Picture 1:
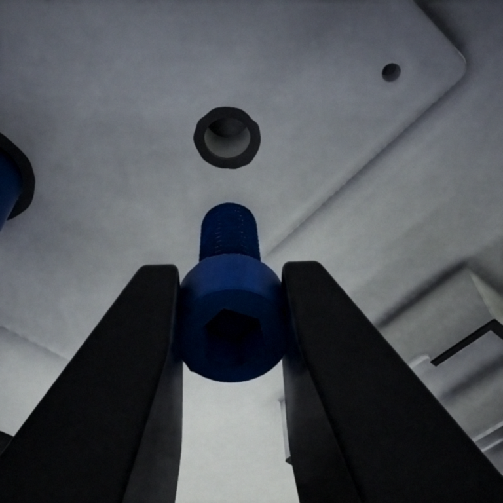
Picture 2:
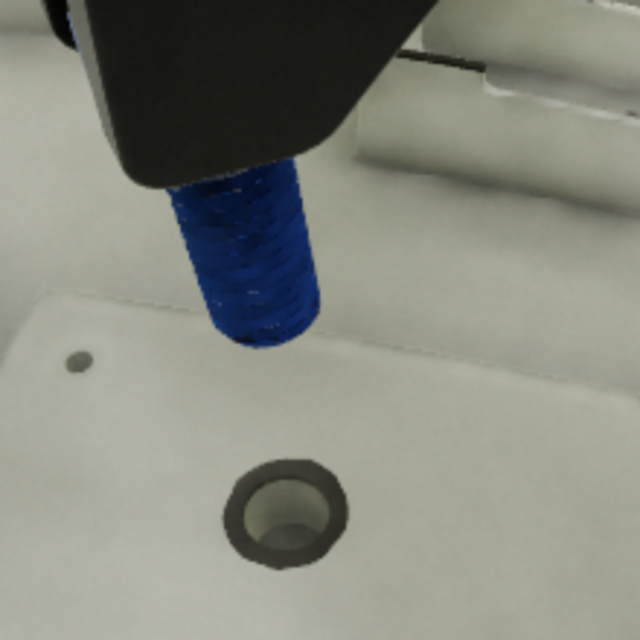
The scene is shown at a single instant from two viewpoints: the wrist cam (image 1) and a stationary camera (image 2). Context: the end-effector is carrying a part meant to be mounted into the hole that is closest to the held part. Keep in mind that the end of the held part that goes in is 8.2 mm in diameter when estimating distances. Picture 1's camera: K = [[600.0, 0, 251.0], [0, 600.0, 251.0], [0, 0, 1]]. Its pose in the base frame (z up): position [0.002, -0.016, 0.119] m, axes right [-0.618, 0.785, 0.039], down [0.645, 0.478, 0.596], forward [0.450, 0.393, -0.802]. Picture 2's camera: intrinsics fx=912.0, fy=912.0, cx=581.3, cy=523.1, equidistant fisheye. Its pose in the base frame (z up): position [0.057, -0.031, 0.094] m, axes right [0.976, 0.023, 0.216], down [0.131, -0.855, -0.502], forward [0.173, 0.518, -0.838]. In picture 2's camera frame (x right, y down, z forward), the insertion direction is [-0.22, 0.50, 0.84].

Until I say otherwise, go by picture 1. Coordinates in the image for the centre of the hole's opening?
(227,139)
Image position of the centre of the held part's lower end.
(228,225)
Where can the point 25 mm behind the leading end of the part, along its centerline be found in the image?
(231,321)
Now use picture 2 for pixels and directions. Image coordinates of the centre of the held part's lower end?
(265,305)
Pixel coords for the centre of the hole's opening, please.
(286,511)
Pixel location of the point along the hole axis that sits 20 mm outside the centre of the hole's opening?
(273,385)
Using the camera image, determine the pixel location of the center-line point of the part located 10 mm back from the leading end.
(240,209)
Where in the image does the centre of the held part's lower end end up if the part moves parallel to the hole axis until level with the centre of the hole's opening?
(285,511)
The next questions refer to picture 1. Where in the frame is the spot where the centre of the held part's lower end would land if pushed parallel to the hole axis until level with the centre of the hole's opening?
(227,138)
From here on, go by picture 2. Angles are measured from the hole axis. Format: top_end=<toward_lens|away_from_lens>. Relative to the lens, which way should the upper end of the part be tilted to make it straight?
top_end=away_from_lens
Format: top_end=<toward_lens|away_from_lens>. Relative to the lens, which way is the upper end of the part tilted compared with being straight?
top_end=toward_lens
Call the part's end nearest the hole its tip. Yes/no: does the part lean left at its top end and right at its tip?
yes
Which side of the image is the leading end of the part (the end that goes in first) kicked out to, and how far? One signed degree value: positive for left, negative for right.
-8°
